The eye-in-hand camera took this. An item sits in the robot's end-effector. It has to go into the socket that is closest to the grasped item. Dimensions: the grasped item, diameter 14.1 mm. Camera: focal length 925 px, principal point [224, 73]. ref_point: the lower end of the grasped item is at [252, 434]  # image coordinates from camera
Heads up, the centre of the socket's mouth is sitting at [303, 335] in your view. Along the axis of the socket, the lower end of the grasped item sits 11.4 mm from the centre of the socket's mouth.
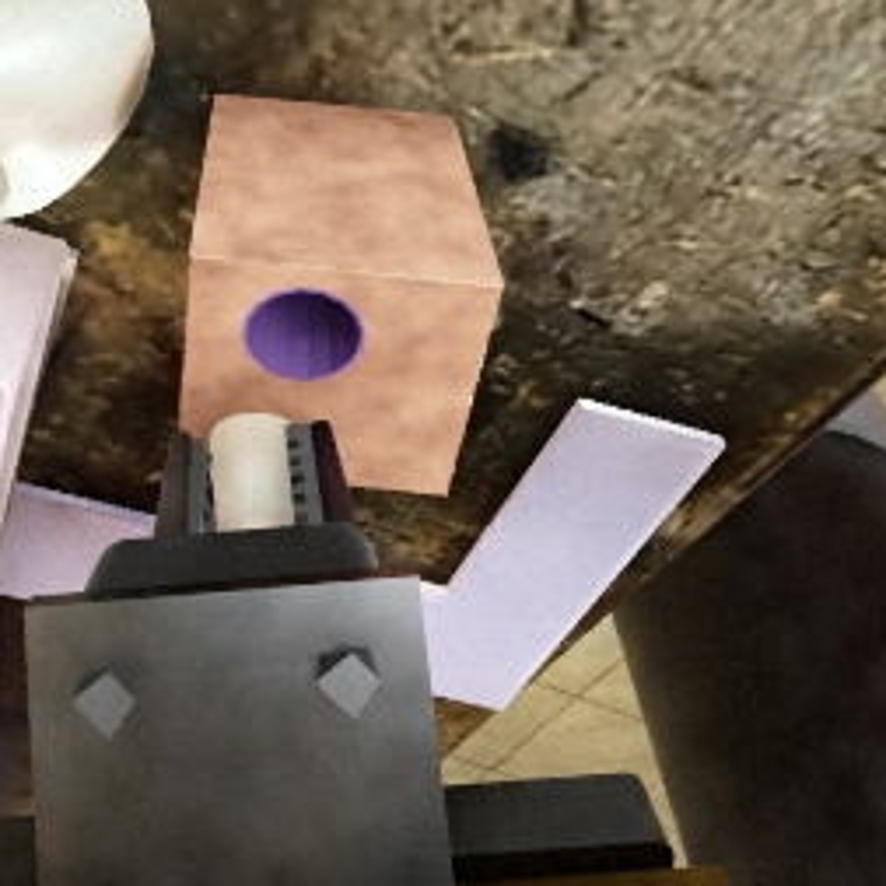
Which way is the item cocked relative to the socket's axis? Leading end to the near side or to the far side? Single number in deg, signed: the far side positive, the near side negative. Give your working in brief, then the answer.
Leading end at [252, 434]
10 mm back along its center line: [256, 494]
If it were straight, that would be at [250, 485]
The difference has a component of 10.3 px to the far side
At about 4.31 px/mm, that's 10.3 / 4.31 = 2.4 mm
Its tail end leans asin(2.4 / 10) = 14° that way, so its leading end points to the near side
Answer: -14
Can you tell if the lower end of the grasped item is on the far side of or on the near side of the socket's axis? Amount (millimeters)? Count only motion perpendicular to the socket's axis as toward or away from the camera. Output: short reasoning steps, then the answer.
Leading end at [252, 434], socket at [303, 335]
Gap along the axis ≈ 11.4 mm
Pushed straight in, it lands at [255, 382]
Its miss has a component of 48.8 px to the far side
Scale that way ≈ 4.28 px/mm
Offset = 48.8 / 4.28 = 11.4 mm
Answer: 11.4 mm to the far side
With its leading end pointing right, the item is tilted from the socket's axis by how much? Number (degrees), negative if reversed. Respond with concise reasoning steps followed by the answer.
Leading end at [252, 434]
10 mm back along its center line: [256, 494]
If it were straight, that would be at [250, 485]
The difference has a component of 5.8 px right
At about 6.36 px/mm, that's 5.8 / 6.36 = 0.9 mm
Its tail end leans asin(0.9 / 10) = 5° that way, so its leading end points left
Answer: -5
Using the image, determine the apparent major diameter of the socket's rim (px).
112
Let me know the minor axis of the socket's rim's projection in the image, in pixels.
84
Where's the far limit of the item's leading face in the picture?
[252, 455]
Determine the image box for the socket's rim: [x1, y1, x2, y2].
[247, 292, 359, 376]
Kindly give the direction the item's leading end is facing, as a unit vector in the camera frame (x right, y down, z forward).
[-0.03, -0.66, 0.75]
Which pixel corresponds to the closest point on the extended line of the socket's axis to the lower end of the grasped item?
[304, 386]
